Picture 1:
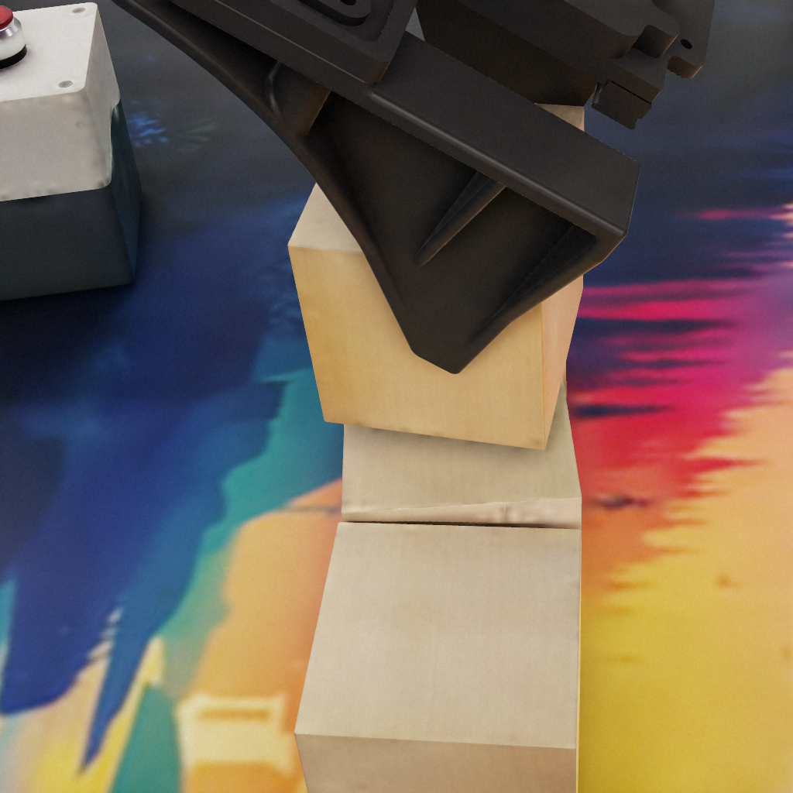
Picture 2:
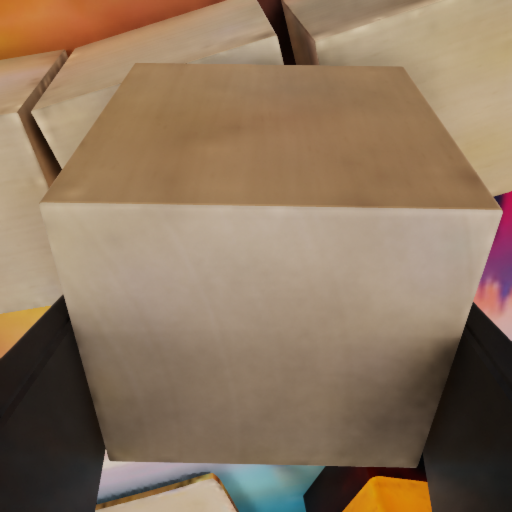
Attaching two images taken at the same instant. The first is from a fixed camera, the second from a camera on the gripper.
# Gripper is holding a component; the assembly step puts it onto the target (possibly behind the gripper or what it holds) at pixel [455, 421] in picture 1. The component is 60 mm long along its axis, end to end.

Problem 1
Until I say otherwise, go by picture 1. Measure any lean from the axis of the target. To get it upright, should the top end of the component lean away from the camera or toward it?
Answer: away

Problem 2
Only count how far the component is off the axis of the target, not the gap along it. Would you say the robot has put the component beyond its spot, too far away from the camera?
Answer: Yes

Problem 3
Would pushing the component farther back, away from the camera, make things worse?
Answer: Yes

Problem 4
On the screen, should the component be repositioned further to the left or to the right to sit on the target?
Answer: It should be repositioned further to the left.

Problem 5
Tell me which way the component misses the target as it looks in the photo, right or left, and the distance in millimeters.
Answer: Right, 1.9 millimeters

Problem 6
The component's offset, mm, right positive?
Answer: 1.9 mm

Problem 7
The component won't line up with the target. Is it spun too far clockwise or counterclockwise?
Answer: It's spun 16° too far clockwise.

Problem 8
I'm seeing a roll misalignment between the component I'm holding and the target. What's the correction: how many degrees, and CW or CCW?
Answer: 16° CCW

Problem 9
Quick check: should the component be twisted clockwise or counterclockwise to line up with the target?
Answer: counterclockwise
